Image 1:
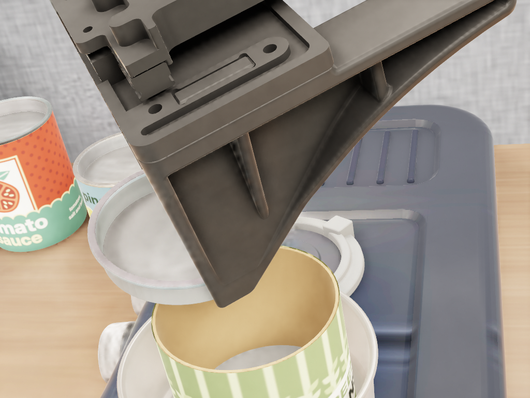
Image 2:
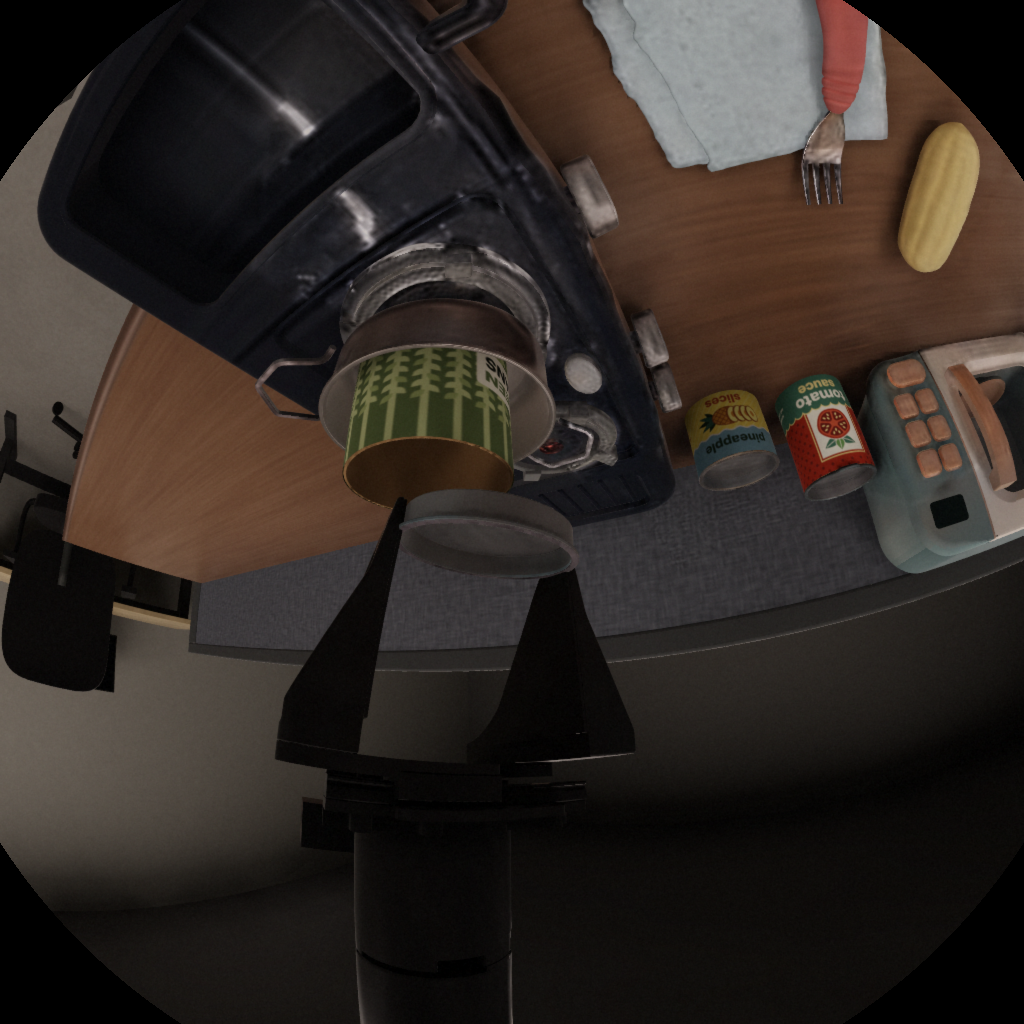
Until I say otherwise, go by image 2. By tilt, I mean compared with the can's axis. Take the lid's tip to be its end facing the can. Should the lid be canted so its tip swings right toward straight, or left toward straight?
Left
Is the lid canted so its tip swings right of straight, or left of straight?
Right
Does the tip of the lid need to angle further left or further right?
Further left
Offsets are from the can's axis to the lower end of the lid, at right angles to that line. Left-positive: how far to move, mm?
21.7 mm
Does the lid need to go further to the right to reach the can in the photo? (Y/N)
N
